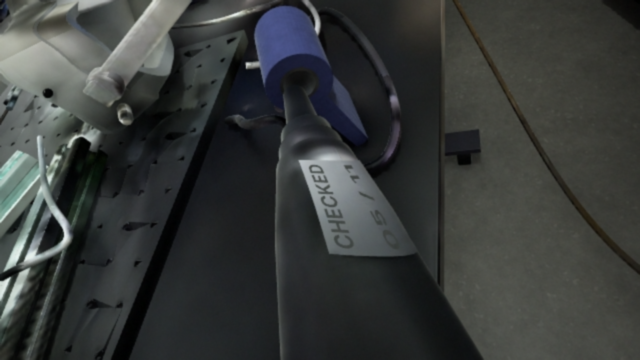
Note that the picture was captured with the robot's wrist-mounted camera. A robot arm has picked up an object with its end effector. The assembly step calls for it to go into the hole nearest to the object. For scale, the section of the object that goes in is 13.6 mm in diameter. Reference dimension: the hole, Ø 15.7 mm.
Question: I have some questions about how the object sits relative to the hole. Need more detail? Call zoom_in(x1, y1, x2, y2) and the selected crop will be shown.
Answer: zoom_in(210, 30, 380, 200)
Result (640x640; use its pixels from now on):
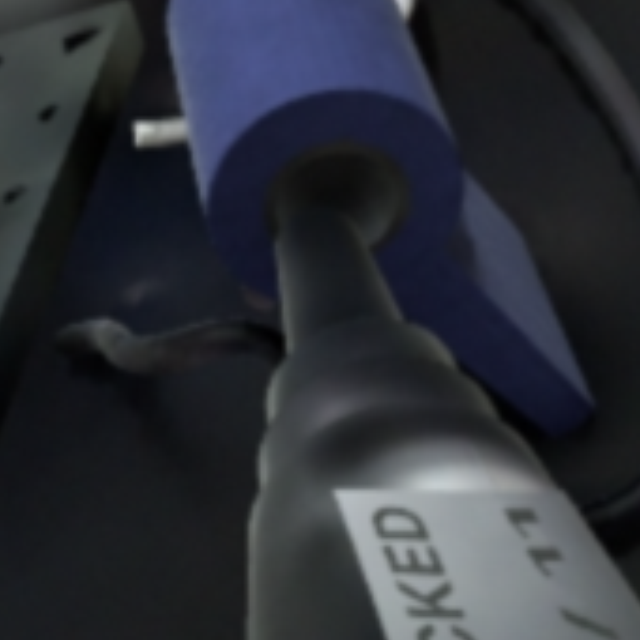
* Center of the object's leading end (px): (318, 244)
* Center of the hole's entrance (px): (337, 206)
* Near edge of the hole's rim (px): (323, 155)
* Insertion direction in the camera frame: [-0.21, -0.74, 0.63]
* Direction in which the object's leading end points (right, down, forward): [-0.21, -0.70, 0.69]
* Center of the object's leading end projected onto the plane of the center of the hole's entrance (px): (296, 167)

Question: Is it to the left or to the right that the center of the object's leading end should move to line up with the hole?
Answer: Right

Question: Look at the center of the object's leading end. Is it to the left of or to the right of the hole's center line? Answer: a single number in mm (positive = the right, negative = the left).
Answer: -4

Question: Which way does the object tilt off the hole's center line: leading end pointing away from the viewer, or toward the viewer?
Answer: Away

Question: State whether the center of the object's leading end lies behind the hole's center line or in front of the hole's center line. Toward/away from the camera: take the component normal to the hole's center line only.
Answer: In front

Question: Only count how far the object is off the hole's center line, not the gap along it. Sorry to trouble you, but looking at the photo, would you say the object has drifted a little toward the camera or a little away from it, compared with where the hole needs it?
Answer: toward
